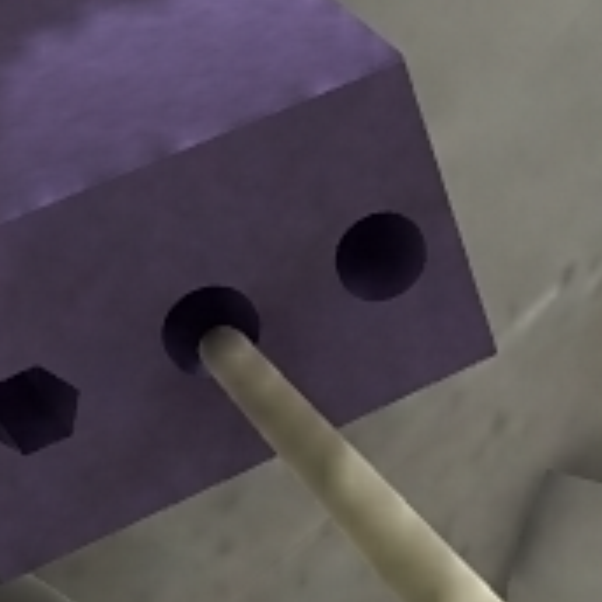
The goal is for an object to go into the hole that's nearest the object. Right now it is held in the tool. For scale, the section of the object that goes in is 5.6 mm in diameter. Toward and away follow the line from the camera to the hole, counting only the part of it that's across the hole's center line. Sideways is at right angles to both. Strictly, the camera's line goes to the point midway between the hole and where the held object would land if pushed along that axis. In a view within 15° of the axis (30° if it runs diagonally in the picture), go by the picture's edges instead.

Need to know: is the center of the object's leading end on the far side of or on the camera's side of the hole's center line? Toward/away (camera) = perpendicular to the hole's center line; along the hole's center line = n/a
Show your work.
Leading end at [221, 347], hole at [211, 331]
Gap along the axis ≈ 0.9 mm
Pushed straight in, it lands at [218, 344]
Its miss has a component of 14.0 px away from the camera
Scale that way ≈ 8.12 px/mm
Offset = 14.0 / 8.12 = 1.7 mm
Answer: far side

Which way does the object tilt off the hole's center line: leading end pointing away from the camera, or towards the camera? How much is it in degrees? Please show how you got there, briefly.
If it were straight, the object would be seen about 33° from end-on
It's seen about 16° from end-on
Its rear end leans 33 - 16 = 17° towards the camera, so its leading end points away from the camera
Answer: away, 17°

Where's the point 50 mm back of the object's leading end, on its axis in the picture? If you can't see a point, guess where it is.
[323, 461]

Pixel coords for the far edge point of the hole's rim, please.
[242, 364]

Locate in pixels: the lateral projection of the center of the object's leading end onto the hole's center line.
[215, 335]
